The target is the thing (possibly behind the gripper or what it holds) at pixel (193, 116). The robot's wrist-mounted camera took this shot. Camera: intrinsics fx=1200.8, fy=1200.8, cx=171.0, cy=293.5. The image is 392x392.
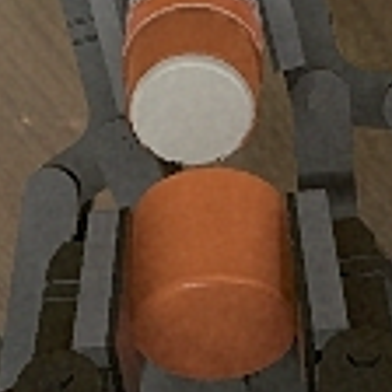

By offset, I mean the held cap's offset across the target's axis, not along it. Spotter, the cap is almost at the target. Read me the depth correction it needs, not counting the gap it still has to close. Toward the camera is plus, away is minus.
+8 mm
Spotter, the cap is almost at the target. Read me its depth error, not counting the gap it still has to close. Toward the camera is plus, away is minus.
-8 mm
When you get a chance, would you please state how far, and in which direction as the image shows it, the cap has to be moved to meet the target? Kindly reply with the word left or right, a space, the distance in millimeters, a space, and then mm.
left 3 mm
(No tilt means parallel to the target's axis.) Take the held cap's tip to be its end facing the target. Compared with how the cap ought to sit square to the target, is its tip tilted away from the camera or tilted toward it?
Toward it
